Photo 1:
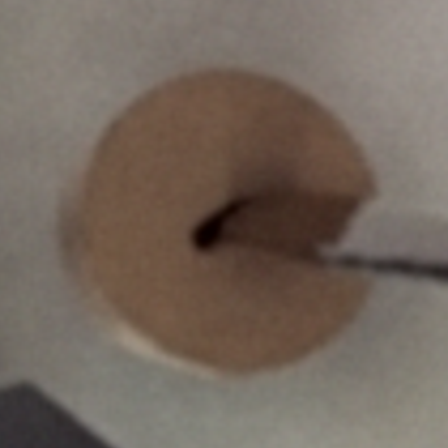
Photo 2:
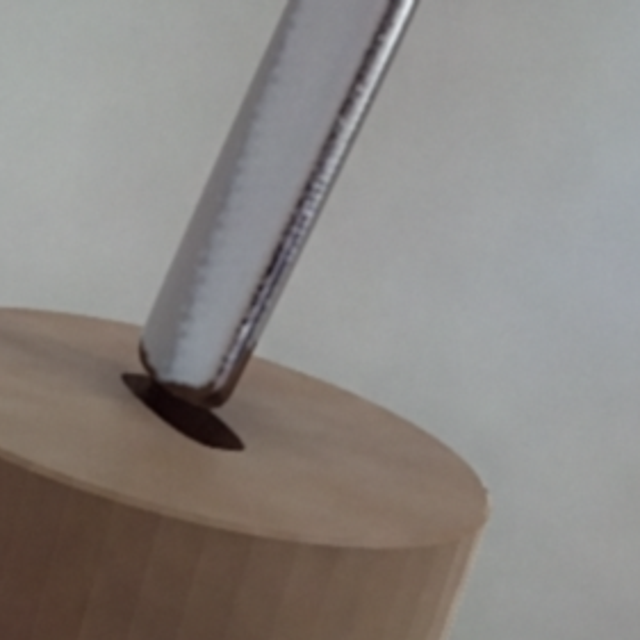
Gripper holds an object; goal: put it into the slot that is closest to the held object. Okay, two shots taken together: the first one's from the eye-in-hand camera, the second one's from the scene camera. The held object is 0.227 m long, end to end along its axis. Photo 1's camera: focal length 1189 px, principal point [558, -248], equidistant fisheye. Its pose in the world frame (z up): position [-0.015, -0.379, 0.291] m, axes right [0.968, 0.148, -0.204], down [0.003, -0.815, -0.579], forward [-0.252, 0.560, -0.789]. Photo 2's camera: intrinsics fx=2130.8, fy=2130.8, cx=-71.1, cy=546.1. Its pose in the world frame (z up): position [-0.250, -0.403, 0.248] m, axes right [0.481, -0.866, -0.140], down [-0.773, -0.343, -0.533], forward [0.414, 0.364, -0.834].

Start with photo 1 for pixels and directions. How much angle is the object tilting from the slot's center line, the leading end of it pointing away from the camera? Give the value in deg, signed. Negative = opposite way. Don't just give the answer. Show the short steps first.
Leading end at [252, 213]
50 mm back along its center line: [353, 233]
If it were straight, that would be at [329, 189]
The difference has a component of 9.5 px further from the camera
At about 5.48 px/mm, that's 9.5 / 5.48 = 1.7 mm
Its tail end leans asin(1.7 / 50) = 2° that way, so its leading end points nearer to the camera
So: -2
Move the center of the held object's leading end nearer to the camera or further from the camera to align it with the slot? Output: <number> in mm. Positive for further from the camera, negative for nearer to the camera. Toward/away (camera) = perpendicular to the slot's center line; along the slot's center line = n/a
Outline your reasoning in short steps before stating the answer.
Photo 1: leading end at [252, 213], slot at [238, 220]
Photo 2: leading end at [174, 386], slot at [180, 410]
Let g be the gap along the axis, d the offset away from photo 1's camera, and s the offset downward in photo 1
s ≈ -0.5 mm
In photo 1 it looks 3.4 mm out along the axis: 0.26 g + 0.96 d = 3.4
In photo 2 it looks 2.2 mm out along the axis: 0.96 g + 0.26 d + 0.08 s = 2.2
Solving: g = 1.5 mm, d = 3.1 mm
So: -3.1
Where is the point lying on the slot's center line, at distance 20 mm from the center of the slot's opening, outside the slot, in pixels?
[264, 212]
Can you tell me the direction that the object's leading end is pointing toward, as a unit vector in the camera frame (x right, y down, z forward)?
[-0.57, 0.27, 0.78]
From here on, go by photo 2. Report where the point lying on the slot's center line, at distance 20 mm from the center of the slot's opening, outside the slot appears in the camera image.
[233, 222]
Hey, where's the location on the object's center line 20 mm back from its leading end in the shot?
[256, 207]
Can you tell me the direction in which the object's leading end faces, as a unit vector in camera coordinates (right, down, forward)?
[-0.38, 0.88, 0.29]
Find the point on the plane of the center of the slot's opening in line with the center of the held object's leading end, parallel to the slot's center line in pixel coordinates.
[170, 400]
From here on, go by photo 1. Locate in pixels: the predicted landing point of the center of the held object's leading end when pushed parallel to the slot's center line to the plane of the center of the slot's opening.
[250, 214]
